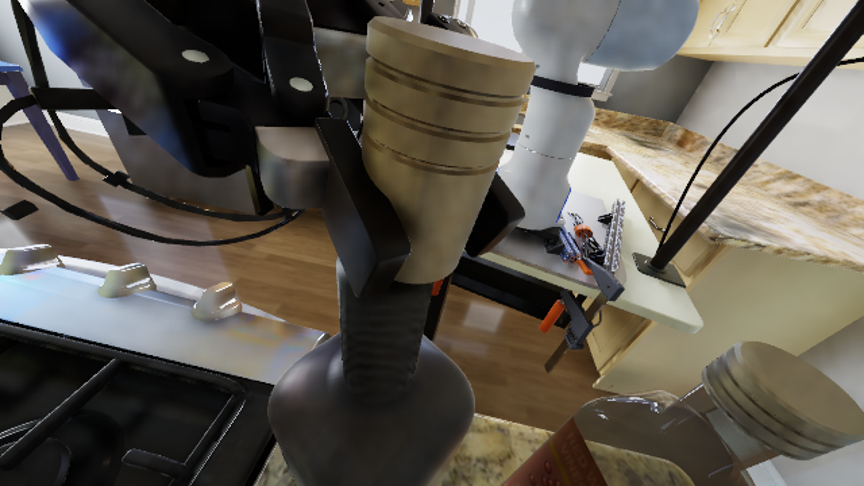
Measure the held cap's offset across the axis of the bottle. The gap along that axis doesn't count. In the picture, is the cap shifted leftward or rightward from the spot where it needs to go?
It's shifted rightward.
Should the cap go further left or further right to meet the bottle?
left
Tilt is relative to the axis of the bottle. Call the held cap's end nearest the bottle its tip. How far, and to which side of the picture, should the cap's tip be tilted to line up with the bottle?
3° to the right
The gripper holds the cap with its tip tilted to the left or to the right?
The tip is tilted to the left.
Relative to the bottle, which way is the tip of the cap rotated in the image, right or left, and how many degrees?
Left, 3 degrees
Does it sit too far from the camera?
Yes.
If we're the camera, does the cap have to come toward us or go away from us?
toward us
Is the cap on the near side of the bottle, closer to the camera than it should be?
No
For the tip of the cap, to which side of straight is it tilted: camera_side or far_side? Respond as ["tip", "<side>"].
["tip", "far_side"]
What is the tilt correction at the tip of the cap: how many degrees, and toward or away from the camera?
5° toward the camera
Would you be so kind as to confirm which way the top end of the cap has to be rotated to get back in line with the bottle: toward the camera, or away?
Away
